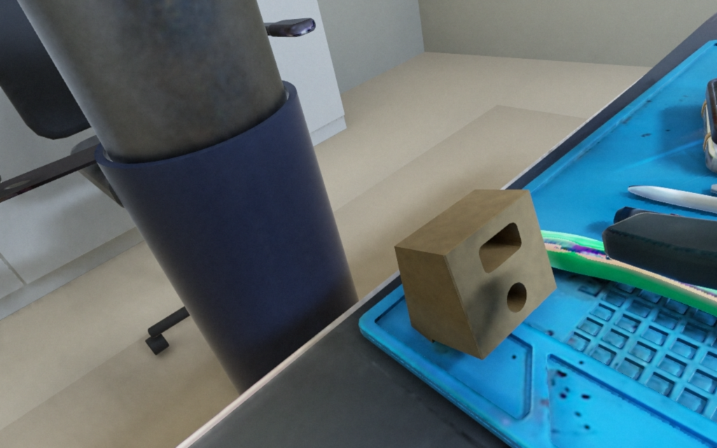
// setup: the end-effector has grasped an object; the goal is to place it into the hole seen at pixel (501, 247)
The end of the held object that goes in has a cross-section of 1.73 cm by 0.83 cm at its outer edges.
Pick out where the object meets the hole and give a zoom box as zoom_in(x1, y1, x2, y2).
zoom_in(377, 30, 717, 370)
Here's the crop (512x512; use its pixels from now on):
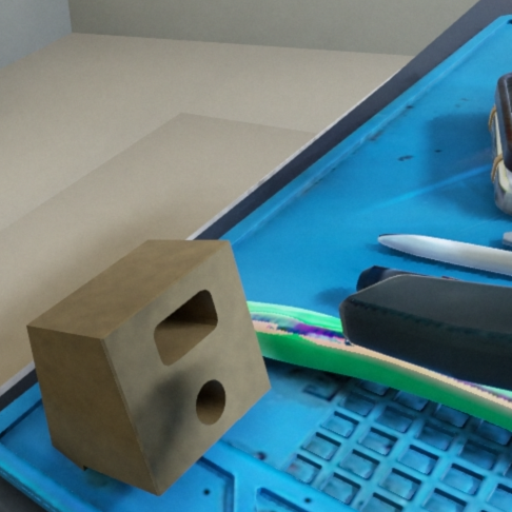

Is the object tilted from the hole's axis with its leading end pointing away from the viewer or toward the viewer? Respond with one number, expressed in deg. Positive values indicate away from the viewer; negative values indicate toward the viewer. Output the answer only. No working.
+6

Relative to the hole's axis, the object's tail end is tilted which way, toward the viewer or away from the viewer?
Toward

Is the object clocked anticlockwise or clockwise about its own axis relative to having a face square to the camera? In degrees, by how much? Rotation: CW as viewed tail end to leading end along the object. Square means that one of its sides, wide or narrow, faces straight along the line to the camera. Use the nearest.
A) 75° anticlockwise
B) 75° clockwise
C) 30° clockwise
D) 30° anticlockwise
D

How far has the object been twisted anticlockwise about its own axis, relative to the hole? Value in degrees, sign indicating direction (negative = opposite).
-5

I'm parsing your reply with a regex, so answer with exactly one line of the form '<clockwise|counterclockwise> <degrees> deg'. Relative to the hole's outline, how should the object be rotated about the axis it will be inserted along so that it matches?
counterclockwise 5 deg
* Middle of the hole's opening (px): (187, 327)
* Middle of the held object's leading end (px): (356, 310)
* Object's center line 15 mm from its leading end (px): (452, 326)
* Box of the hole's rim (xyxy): [154, 289, 217, 365]
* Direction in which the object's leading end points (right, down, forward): [-0.44, -0.14, 0.89]
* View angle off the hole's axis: 51°
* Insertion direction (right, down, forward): [-0.54, -0.07, 0.84]
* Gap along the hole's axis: 33.3 mm
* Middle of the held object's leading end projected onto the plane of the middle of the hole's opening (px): (192, 295)
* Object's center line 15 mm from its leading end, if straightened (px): (459, 319)
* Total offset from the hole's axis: 6.7 mm
